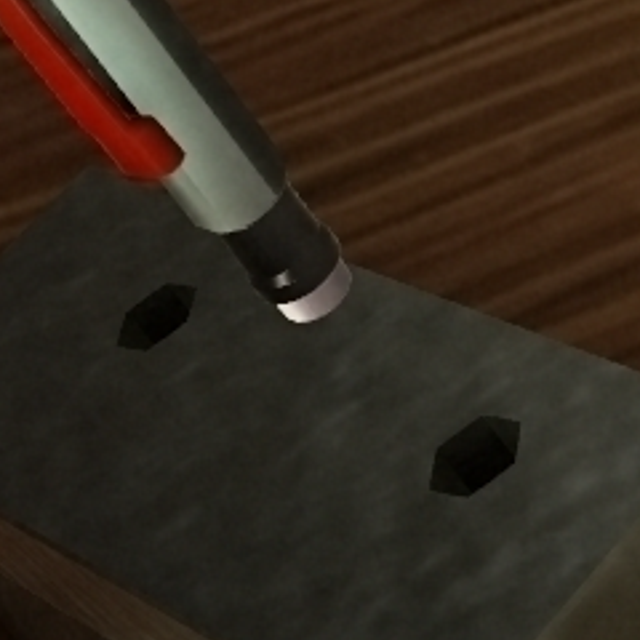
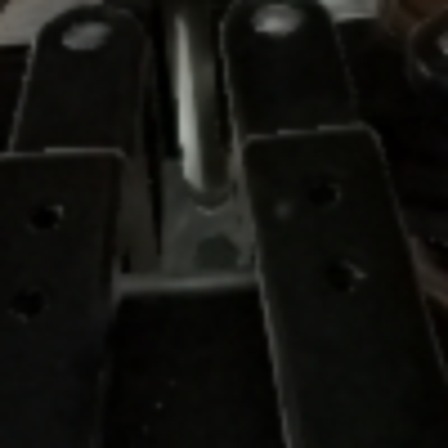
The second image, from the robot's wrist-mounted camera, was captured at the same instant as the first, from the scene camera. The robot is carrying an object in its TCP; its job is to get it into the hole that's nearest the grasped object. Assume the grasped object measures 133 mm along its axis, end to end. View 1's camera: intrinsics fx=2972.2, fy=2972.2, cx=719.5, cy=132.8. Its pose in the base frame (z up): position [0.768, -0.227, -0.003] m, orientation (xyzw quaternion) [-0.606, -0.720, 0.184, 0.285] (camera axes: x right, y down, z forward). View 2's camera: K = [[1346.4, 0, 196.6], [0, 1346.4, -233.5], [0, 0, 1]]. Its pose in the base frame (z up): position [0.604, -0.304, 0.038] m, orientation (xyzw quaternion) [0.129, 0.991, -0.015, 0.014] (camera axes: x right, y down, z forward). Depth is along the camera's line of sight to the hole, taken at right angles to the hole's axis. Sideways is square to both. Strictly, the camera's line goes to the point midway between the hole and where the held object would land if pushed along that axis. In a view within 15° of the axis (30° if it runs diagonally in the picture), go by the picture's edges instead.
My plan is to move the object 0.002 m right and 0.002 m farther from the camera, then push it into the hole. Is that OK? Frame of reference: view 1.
Not yet. That move goes the wrong way. Move the object 0.002 m right and 0.002 m closer to the camera. Then guide it straight in.
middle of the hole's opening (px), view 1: (475, 455)
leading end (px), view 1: (320, 296)
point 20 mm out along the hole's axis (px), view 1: (354, 299)
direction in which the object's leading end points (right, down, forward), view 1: [0.44, 0.70, 0.56]
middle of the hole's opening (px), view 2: (216, 258)
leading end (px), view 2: (211, 197)
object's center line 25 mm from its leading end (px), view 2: (205, 136)
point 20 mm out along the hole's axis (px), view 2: (212, 215)
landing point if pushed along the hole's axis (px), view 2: (215, 242)
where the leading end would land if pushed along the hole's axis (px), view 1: (447, 458)

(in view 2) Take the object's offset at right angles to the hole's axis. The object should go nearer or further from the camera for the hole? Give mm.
Nearer, 3 mm.

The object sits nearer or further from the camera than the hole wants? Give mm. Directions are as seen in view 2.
Further, 3 mm.
